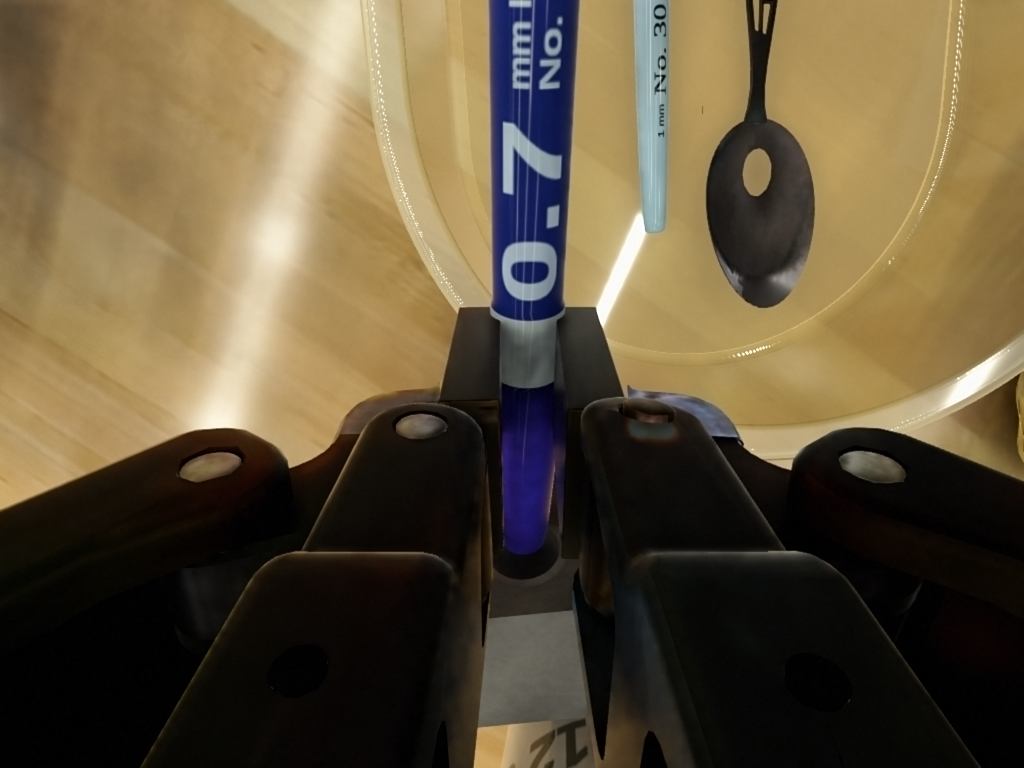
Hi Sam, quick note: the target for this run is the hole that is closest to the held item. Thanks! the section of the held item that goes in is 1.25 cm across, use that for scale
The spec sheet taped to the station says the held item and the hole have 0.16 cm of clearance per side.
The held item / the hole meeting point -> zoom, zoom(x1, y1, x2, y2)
zoom(360, 330, 660, 630)
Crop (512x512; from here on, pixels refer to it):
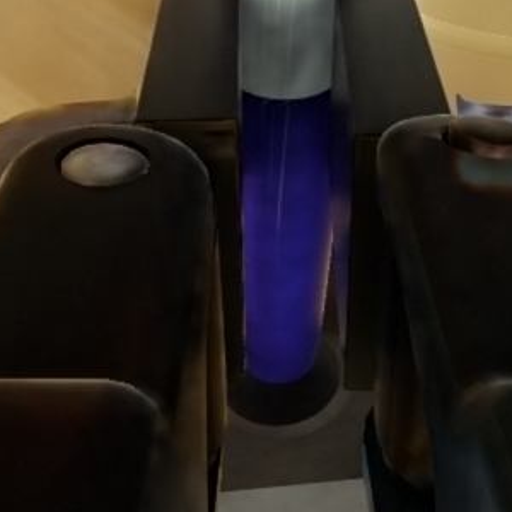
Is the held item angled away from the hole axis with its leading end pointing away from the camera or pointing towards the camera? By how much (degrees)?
0 degrees
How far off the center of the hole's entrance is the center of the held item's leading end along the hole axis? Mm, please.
3.2 mm
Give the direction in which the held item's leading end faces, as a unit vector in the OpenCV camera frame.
[0.00, 0.81, 0.58]
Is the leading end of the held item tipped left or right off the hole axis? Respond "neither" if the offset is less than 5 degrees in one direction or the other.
neither
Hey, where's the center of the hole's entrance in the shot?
(278, 373)
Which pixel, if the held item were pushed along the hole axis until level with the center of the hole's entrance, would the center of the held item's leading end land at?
(279, 368)
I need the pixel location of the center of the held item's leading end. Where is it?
(277, 352)
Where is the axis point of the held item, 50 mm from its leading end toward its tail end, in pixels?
(285, 11)
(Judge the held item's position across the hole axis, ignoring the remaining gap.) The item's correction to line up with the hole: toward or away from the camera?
Toward
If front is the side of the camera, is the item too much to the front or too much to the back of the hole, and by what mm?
Too much to the back, 0.6 mm.
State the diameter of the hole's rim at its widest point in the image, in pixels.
124 px
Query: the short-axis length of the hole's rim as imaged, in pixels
100 px
